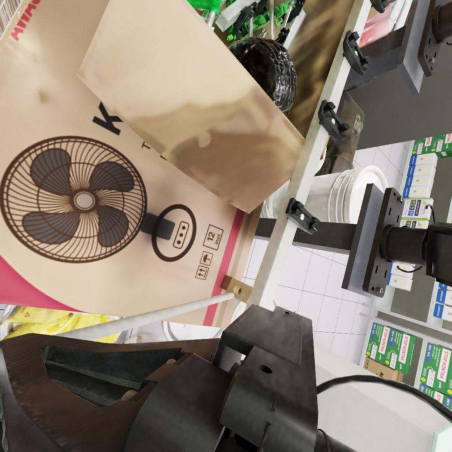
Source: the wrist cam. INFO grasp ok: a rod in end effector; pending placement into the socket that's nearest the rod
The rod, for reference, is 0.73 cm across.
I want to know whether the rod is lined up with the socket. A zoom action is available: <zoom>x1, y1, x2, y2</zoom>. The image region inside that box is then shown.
<zoom>190, 250, 290, 350</zoom>
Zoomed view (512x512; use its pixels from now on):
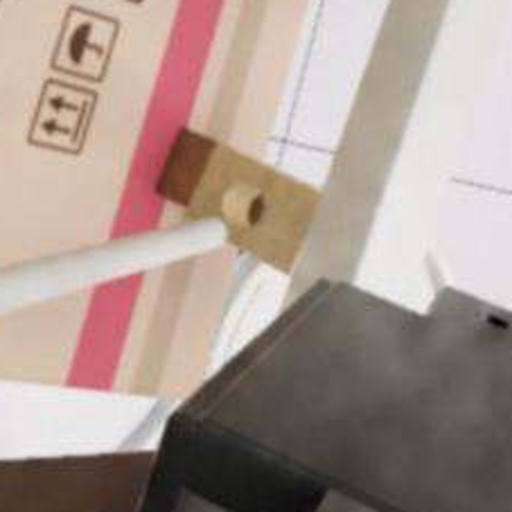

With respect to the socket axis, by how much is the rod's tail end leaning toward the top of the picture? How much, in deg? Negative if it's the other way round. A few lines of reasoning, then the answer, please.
Leading end at (212, 232)
50 mm back along its center line: (114, 259)
If it were straight, that would be at (106, 202)
The difference has a component of 51.4 px toward the bottom of the picture
At about 5.16 px/mm, that's 51.4 / 5.16 = 10.0 mm
Its tail end leans asin(10.0 / 50) = 12° that way, so its leading end points toward the top of the picture
Answer: -12

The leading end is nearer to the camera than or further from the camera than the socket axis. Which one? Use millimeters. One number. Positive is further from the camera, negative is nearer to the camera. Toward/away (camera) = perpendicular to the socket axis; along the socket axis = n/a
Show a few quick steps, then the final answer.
Leading end at (212, 232), socket at (242, 205)
Gap along the axis ≈ 5.9 mm
Pushed straight in, it lands at (222, 235)
Its miss has a component of 11.0 px further from the camera
Scale that way ≈ 3.77 px/mm
Offset = 11.0 / 3.77 = 2.9 mm
Answer: +2.9

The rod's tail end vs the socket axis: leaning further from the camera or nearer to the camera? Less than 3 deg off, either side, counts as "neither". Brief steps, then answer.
Leading end at (212, 232)
50 mm back along its center line: (114, 259)
If it were straight, that would be at (106, 202)
The difference has a component of 21.1 px nearer to the camera
At about 4.26 px/mm, that's 21.1 / 4.26 = 5.0 mm
Its tail end leans asin(5.0 / 50) = 6° that way, so its leading end points further from the camera
Answer: nearer
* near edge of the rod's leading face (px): (226, 236)
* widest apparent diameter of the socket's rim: 46 px
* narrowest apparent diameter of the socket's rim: 41 px
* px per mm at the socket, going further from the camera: 3.8
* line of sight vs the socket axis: 26 deg
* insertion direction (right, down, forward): [0.45, 0.36, 0.82]
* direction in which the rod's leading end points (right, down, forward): [0.41, 0.15, 0.90]
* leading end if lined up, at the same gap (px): (232, 202)
